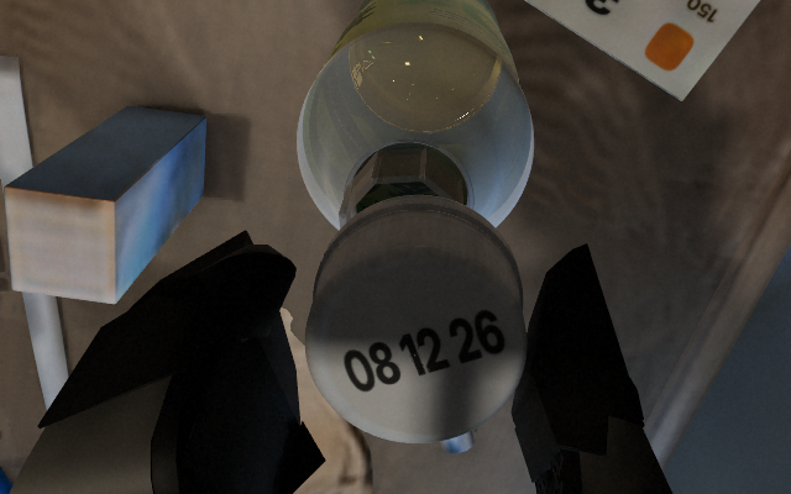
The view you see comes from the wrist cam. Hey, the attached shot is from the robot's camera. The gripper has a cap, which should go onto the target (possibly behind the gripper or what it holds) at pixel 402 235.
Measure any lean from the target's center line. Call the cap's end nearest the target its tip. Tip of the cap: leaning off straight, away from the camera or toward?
Away
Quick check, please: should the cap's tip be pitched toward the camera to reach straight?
Yes
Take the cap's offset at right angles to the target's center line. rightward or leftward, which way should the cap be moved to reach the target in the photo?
leftward
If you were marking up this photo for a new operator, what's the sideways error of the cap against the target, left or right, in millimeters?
Right, 3.7 mm
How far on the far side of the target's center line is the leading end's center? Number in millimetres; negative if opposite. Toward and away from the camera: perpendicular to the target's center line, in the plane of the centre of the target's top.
-5.7
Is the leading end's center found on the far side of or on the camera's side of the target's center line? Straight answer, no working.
Camera's side
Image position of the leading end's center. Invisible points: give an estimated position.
(418, 288)
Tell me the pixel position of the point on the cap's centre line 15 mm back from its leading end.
(416, 333)
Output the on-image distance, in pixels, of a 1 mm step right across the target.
5.0
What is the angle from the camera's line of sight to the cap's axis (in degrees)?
25
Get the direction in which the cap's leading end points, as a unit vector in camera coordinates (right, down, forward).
[0.05, -0.37, 0.93]
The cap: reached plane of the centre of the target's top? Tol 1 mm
No
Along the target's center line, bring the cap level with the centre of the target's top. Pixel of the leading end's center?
(423, 210)
